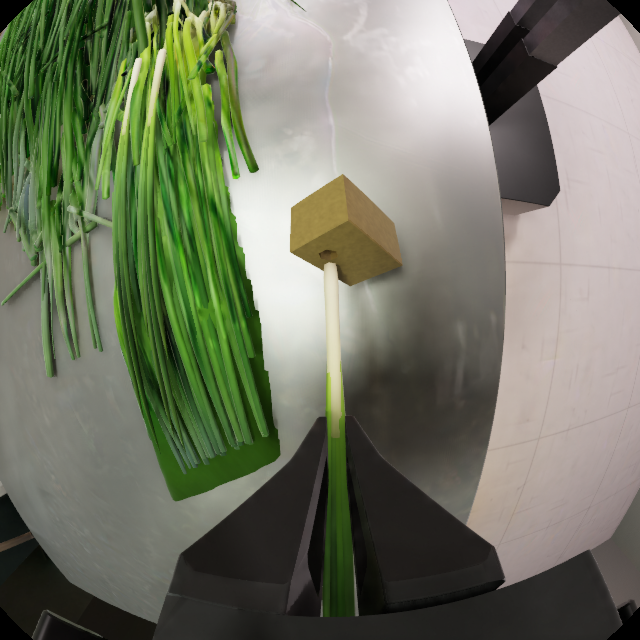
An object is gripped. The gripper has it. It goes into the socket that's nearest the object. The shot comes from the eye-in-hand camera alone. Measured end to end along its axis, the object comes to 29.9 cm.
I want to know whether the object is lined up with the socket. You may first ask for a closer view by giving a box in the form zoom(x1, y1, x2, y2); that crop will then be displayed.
zoom(270, 240, 370, 340)
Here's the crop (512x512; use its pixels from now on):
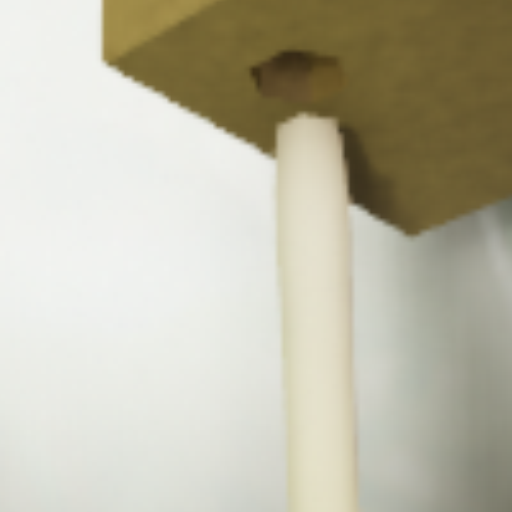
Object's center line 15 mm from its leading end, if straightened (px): [316, 268]

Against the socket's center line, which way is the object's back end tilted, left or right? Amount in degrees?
0.5° left
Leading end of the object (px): [308, 120]
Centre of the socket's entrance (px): [299, 77]
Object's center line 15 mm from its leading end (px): [315, 267]

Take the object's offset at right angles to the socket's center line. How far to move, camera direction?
5.5 mm toward the camera.

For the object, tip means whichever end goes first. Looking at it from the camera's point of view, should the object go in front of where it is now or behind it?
front
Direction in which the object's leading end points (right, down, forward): [-0.02, -0.93, 0.38]
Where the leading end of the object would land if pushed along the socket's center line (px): [308, 111]
